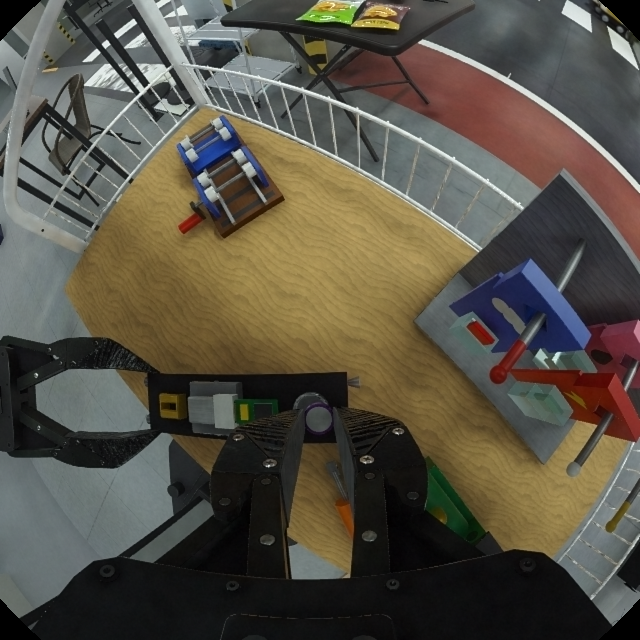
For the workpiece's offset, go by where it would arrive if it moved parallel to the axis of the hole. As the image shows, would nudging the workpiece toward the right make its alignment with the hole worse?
Yes
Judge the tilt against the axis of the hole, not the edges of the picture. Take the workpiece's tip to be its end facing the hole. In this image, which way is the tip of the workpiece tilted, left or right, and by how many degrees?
Left, 6.2 degrees
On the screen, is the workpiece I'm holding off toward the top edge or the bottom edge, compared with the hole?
bottom
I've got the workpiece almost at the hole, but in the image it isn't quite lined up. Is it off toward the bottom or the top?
bottom
